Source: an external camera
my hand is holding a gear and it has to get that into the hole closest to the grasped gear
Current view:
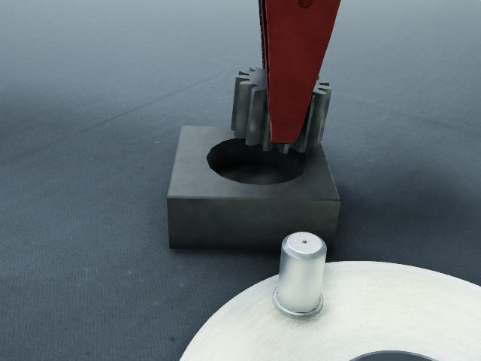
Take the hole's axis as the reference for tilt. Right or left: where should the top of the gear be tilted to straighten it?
left

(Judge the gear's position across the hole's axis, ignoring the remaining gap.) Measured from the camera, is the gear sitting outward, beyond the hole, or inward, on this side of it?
Outward
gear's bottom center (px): (276, 133)
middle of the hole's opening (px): (257, 158)
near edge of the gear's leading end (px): (275, 154)
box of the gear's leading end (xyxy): [230, 115, 320, 154]
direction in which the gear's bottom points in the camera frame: [-0.10, 0.86, 0.50]
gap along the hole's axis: 5.3 mm
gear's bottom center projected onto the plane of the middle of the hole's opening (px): (275, 143)
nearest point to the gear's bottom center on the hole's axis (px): (257, 147)
